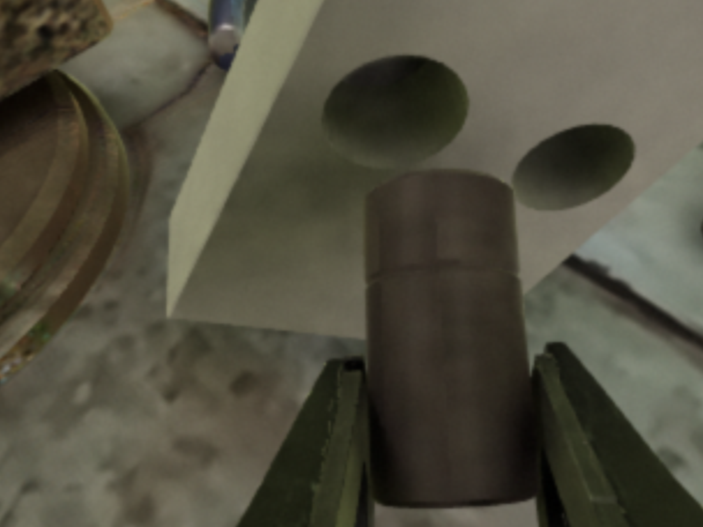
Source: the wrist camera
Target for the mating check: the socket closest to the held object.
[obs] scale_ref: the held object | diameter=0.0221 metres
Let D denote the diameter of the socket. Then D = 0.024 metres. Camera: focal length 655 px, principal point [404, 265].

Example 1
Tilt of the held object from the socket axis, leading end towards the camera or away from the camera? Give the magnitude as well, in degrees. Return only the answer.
18 degrees towards
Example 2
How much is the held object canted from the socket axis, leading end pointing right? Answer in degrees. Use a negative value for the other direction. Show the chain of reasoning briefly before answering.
Leading end at [437, 195]
30 mm back along its center line: [449, 402]
If it were straight, that would be at [486, 381]
The difference has a component of 41.1 px left
At about 7.76 px/mm, that's 41.1 / 7.76 = 5.3 mm
Its tail end leans asin(5.3 / 30) = 10° that way, so its leading end points right
=> 10
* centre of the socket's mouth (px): [396, 116]
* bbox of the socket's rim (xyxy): [321, 54, 469, 168]
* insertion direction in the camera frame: [-0.17, -0.82, 0.55]
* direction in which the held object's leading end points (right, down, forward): [-0.04, -0.97, 0.25]
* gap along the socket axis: 17.7 mm
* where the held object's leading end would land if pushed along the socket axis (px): [415, 112]
